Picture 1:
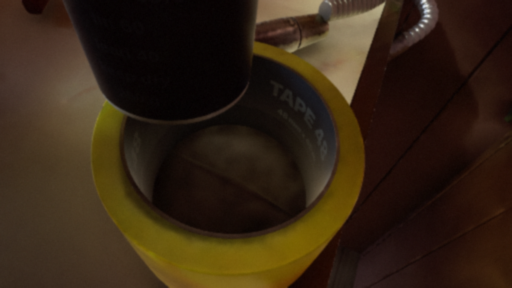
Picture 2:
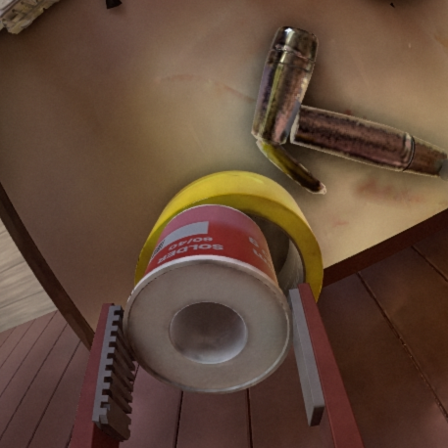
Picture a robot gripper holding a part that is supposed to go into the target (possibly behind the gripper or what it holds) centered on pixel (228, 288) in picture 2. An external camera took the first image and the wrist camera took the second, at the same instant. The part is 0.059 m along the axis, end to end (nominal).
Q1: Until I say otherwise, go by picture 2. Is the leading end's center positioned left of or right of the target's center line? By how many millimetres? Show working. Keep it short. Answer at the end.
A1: Leading end at [212, 257], target at [228, 288]
Gap along the axis ≈ 11.9 mm
Pushed straight in, it lands at [213, 247]
Its miss has a component of 17.3 px left
Scale that way ≈ 2.01 px/mm
Offset = 17.3 / 2.01 = 8.6 mm
Final answer: left, 8.6 mm
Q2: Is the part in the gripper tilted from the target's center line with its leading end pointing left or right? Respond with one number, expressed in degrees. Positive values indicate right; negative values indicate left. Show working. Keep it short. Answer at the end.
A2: Leading end at [212, 257]
50 mm back along its center line: [208, 321]
If it were straight, that would be at [205, 320]
The difference has a component of 3.0 px right
At about 2.97 px/mm, that's 3.0 / 2.97 = 1.0 mm
Its back end leans asin(1.0 / 50) = 1° that way, so its leading end points left
Final answer: -1
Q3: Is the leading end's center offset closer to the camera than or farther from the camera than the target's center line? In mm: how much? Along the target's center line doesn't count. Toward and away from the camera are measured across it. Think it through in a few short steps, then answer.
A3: Picture 2: leading end at [212, 257], target at [228, 288]
Picture 1: leading end at [177, 69], target at [234, 122]
Let g be the gap along the axis, d the offset away from picture 2's camera, and s the offset to the right in picture 2
s ≈ -8.6 mm
In picture 2 it looks -14.1 mm out along the axis: 0.5 g + 0.86 d + 0.04 s = -14.1
In picture 1 it looks 17.9 mm out along the axis: 0.65 g - 0.61 d + 0.45 s = 17.9
Solving: g = 12.0 mm, d = -22.9 mm
Final answer: closer, 22.9 mm
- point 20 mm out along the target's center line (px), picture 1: [235, 80]
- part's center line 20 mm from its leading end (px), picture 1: [170, 15]
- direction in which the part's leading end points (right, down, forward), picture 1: [-0.10, 0.60, 0.79]
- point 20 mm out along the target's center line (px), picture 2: [228, 310]
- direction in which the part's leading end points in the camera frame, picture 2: [-0.04, -0.29, 0.96]
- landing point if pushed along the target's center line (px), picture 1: [181, 94]
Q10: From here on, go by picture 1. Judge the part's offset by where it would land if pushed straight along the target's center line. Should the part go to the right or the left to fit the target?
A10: It should go to the right.
